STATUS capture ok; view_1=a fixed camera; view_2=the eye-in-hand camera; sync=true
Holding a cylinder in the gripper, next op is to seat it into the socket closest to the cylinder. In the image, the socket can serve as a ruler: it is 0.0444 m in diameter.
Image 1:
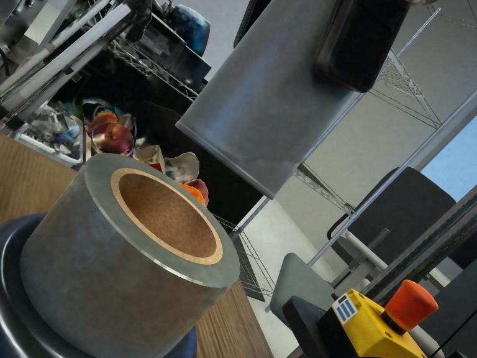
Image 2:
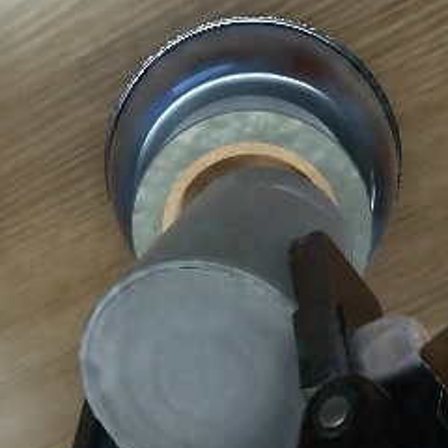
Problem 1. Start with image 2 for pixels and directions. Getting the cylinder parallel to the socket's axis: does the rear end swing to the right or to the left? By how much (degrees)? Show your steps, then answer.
Leading end at [264, 250]
50 mm back along its center line: [218, 343]
If it were straight, that would be at [269, 334]
The difference has a component of 51.6 px to the left
At about 5.54 px/mm, that's 51.6 / 5.54 = 9.3 mm
Its rear end leans asin(9.3 / 50) = 11° that way, so its leading end points to the right
=> Right, 11 degrees
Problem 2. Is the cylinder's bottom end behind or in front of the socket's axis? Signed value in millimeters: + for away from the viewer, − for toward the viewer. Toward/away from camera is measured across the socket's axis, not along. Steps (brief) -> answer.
Image 2: leading end at [264, 250], socket at [251, 230]
Image 1: leading end at [223, 163], socket at [170, 213]
Let g be the gap along the axis, d the offset away from image 2's camera, and s the offset to the right in image 2
s ≈ 3.4 mm
In image 2 it looks 5.0 mm out along the axis: 0.28 g + 0.96 d - 0.03 s = 5.0
In image 1 it looks 24.9 mm out along the axis: 0.93 g - 0.02 d - 0.38 s = 24.9
Solving: g = 28.1 mm, d = -2.9 mm
=> -2.9
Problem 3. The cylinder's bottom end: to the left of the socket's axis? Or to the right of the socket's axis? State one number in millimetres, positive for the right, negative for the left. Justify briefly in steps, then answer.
Leading end at [264, 250], socket at [251, 230]
Gap along the axis ≈ 28.1 mm
Pushed straight in, it lands at [262, 220]
Its miss has a component of 11.8 px to the right
Scale that way ≈ 3.51 px/mm
Offset = 11.8 / 3.51 = 3.4 mm
=> 3.4
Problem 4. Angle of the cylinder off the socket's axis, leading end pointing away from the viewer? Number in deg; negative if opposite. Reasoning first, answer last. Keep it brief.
Leading end at [264, 250]
50 mm back along its center line: [218, 343]
If it were straight, that would be at [269, 334]
The difference has a component of 9.4 px away from the viewer
At about 5.13 px/mm, that's 9.4 / 5.13 = 1.8 mm
Its rear end leans asin(1.8 / 50) = 2° that way, so its leading end points toward the viewer
=> -2
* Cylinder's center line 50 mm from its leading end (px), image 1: [311, 50]
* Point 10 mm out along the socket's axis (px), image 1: [187, 193]
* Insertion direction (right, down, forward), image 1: [-0.65, 0.74, 0.20]
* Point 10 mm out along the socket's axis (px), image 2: [251, 240]
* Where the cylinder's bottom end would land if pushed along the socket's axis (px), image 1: [174, 221]
